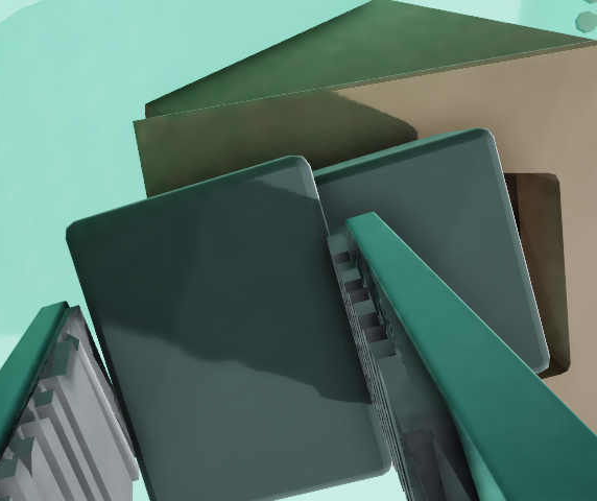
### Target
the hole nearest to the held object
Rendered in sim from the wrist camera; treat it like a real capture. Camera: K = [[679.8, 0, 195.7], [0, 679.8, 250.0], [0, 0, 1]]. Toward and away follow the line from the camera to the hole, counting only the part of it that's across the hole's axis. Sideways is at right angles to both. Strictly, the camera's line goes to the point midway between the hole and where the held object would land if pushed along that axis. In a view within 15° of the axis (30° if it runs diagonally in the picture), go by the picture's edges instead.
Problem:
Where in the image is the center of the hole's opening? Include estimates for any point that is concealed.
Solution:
(391, 298)
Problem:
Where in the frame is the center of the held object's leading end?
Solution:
(307, 277)
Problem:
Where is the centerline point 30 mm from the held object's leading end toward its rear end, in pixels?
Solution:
(319, 312)
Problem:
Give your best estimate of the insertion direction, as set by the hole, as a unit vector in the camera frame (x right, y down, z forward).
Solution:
[0.10, -0.22, 0.97]
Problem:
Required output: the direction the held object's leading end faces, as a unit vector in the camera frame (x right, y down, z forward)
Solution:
[0.10, -0.13, 0.99]
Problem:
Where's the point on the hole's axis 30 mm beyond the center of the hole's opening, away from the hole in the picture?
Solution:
(426, 354)
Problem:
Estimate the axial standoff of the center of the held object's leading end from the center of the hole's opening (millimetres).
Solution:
5 mm
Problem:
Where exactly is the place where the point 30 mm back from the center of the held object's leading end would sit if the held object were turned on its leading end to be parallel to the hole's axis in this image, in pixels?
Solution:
(319, 330)
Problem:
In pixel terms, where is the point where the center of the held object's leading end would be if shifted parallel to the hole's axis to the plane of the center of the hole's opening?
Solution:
(306, 271)
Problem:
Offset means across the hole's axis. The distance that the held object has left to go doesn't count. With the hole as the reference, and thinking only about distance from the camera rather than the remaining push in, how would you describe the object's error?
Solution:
Closer to the camera than the target
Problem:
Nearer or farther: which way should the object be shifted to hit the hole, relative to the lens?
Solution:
Farther
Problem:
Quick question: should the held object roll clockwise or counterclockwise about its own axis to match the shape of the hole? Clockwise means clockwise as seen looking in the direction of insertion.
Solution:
clockwise
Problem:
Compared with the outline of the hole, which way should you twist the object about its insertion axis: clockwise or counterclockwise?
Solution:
Twist it clockwise.
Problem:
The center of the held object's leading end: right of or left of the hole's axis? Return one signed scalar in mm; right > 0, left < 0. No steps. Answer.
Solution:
-13
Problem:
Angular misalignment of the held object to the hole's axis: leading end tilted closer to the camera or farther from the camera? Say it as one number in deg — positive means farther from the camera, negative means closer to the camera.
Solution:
5
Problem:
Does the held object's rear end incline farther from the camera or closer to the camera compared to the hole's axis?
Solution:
closer
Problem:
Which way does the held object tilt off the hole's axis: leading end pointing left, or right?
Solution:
left
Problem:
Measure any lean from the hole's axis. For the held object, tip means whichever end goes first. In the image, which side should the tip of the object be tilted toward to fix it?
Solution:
Right
